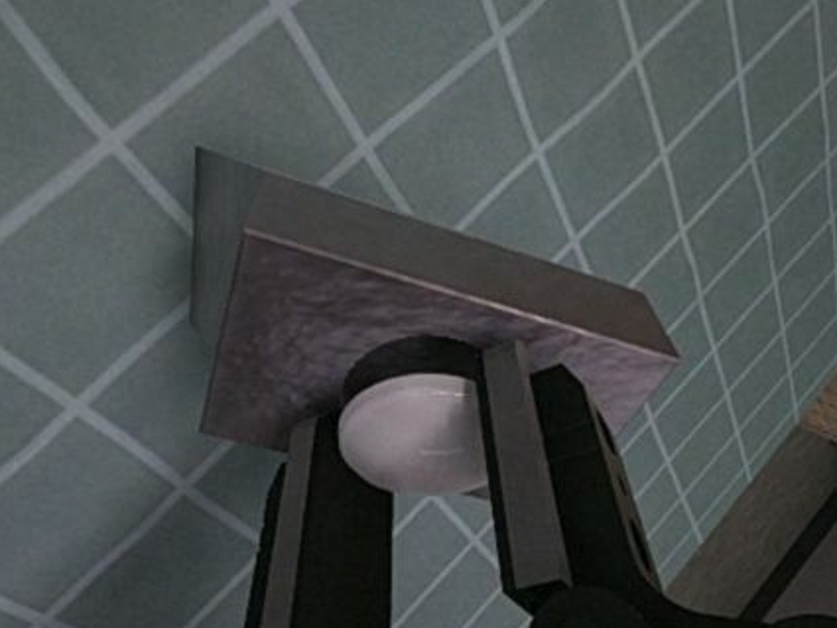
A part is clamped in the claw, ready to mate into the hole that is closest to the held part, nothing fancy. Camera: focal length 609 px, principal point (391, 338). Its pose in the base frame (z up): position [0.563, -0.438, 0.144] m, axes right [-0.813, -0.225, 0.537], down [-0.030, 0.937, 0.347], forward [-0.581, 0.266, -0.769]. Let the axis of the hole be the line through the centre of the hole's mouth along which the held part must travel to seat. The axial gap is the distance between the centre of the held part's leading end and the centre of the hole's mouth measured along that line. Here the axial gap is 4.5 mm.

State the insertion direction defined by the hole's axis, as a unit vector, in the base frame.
[-0.45, -0.37, -0.81]
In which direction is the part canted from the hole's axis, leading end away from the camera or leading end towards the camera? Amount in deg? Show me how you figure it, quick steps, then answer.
If it were straight, the part would be seen about 45° from end-on
It's seen about 51° from end-on
Its back end leans 51 - 45 = 6° away from the camera, so its leading end points towards the camera
Answer: towards, 6 degrees
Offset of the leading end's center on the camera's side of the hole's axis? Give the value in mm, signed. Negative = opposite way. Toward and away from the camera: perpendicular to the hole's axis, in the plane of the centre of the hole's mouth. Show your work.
Leading end at (428, 409), hole at (424, 402)
Gap along the axis ≈ 4.5 mm
Pushed straight in, it lands at (427, 391)
Its miss has a component of 10.8 px towards the camera
Scale that way ≈ 4.1 px/mm
Offset = 10.8 / 4.1 = 2.6 mm
Answer: 2.6
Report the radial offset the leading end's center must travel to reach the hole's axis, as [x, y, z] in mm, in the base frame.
[-0.8, 2.5, -0.7]
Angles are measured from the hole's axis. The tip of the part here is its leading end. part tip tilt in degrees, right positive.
2
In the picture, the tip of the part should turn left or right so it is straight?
left
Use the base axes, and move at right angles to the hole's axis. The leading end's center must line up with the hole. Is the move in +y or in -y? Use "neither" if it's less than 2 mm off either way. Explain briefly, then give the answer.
Move right ≈ -0.5 mm, along [-0.78, -0.28, 0.56]
Move away from the camera ≈ 2.6 mm, along [-0.44, 0.89, -0.16]
y: -0.5 × -0.28 + 2.6 × 0.89 = 2.5 mm
Answer: +y
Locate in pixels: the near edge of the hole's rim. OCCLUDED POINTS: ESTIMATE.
(421, 335)
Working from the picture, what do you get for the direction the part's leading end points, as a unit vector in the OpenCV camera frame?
[0.03, -0.70, 0.71]
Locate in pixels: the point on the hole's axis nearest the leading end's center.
(425, 420)
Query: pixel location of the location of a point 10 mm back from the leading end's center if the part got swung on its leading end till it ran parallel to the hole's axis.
(430, 454)
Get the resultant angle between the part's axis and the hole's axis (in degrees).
6 degrees
